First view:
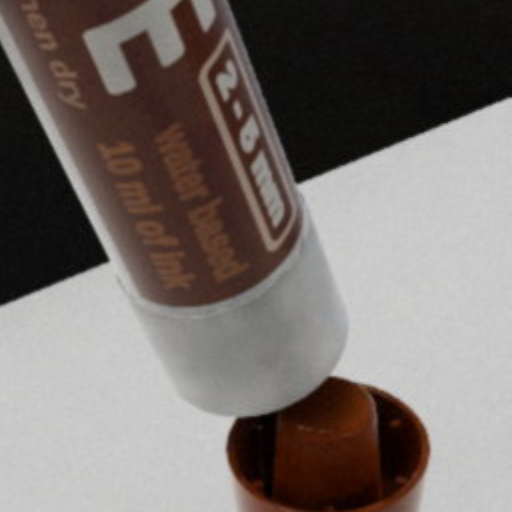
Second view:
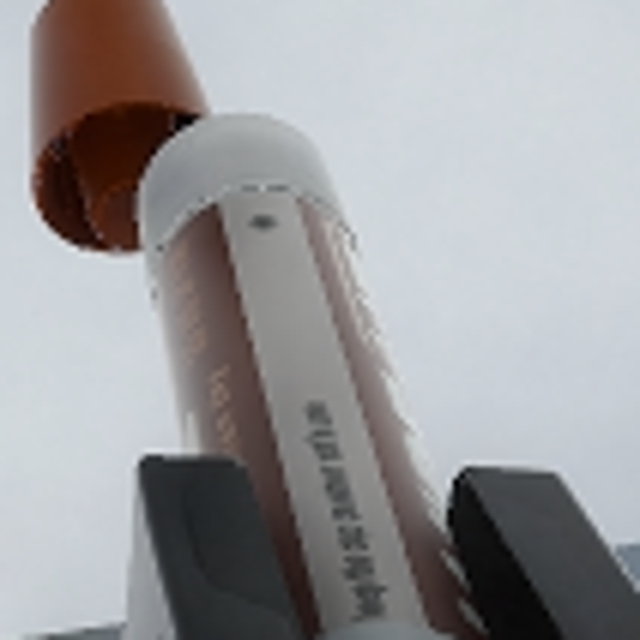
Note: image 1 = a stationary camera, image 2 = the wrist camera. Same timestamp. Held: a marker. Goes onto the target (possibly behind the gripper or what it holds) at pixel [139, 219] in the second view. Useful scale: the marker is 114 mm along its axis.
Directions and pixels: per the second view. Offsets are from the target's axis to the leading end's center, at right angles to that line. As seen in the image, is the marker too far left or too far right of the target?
Too far right
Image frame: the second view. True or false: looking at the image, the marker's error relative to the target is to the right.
True
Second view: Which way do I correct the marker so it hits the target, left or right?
left
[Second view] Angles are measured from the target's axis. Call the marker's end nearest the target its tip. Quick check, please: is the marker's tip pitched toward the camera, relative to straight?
No
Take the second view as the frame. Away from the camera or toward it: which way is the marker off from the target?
toward
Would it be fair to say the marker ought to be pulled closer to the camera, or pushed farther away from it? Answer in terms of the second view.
pushed
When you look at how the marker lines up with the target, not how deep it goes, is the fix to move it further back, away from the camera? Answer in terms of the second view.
Yes
